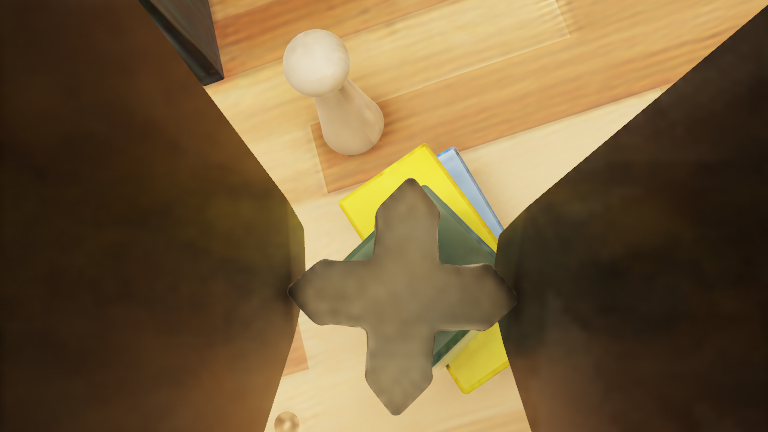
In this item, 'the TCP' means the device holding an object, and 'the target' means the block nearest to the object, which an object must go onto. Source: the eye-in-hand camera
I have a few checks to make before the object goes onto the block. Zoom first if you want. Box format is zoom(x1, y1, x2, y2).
zoom(170, 52, 550, 432)
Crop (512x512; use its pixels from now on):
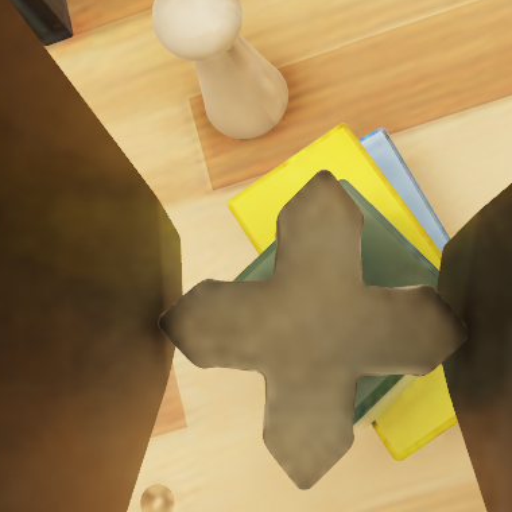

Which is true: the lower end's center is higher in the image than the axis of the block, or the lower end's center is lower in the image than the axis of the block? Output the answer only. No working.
lower

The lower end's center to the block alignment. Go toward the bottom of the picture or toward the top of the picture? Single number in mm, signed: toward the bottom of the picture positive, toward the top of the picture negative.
-4.0

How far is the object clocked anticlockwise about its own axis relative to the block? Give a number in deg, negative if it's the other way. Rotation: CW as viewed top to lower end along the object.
-1

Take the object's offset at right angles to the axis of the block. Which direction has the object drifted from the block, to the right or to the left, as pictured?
It has drifted to the left.

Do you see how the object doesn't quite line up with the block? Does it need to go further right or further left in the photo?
It needs to go further right.

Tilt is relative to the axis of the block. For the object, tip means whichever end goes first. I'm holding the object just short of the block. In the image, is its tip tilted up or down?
Up

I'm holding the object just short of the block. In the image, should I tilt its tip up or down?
Down

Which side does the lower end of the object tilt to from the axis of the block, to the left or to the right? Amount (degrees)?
11° left

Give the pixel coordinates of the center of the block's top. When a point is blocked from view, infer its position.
[337, 303]

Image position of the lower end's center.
[304, 321]

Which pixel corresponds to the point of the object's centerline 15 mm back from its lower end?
[309, 324]

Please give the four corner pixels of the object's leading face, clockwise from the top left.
[177, 318], [312, 195], [431, 323], [296, 451]

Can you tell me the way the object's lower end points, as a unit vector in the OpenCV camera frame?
[-0.02, 0.10, 0.99]

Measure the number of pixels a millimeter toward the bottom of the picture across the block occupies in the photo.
6.6

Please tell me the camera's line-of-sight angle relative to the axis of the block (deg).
10

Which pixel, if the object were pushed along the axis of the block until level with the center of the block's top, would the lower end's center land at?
[317, 330]
